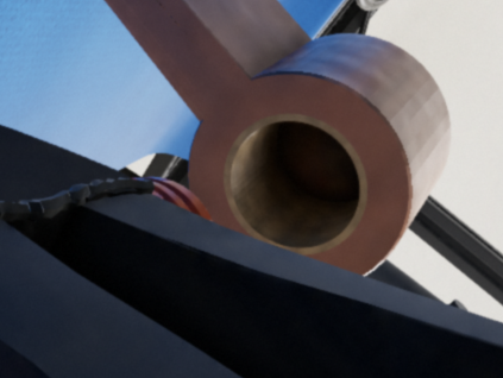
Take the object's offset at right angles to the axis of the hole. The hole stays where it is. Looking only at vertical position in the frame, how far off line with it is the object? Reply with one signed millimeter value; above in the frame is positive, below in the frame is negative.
+1.4 mm

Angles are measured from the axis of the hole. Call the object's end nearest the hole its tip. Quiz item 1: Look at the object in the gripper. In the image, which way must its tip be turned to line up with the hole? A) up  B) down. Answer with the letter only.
A

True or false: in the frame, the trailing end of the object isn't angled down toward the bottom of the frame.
True

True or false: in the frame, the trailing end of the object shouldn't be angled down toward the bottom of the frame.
False

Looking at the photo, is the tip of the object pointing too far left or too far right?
It's pointing too far right.

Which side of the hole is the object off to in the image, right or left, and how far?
Left, 6.4 mm

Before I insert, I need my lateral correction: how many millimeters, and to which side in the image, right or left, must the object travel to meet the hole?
6.4 mm, right
